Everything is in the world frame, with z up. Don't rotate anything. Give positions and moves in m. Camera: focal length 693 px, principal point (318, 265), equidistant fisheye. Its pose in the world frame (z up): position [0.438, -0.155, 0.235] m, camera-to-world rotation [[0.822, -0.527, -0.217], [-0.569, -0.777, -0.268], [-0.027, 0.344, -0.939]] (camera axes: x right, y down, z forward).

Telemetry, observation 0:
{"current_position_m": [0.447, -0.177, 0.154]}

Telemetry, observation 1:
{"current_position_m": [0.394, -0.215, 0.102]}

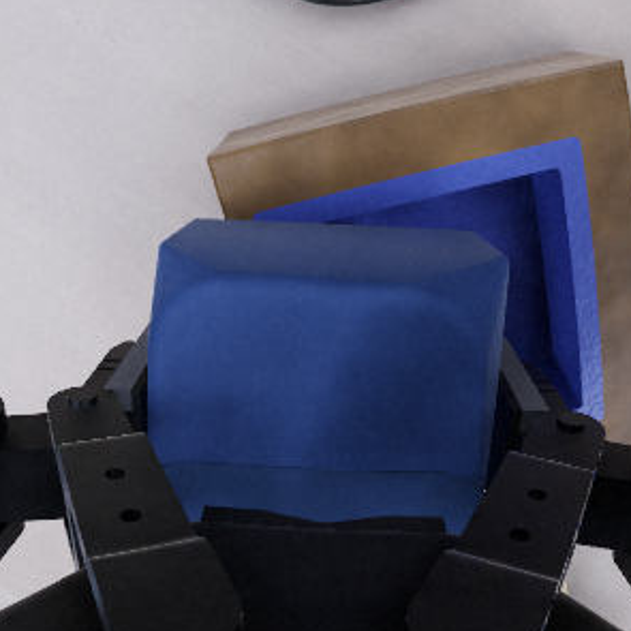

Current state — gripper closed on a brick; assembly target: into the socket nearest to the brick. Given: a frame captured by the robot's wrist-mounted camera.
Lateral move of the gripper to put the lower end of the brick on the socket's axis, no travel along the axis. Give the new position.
[0.422, -0.228, 0.102]
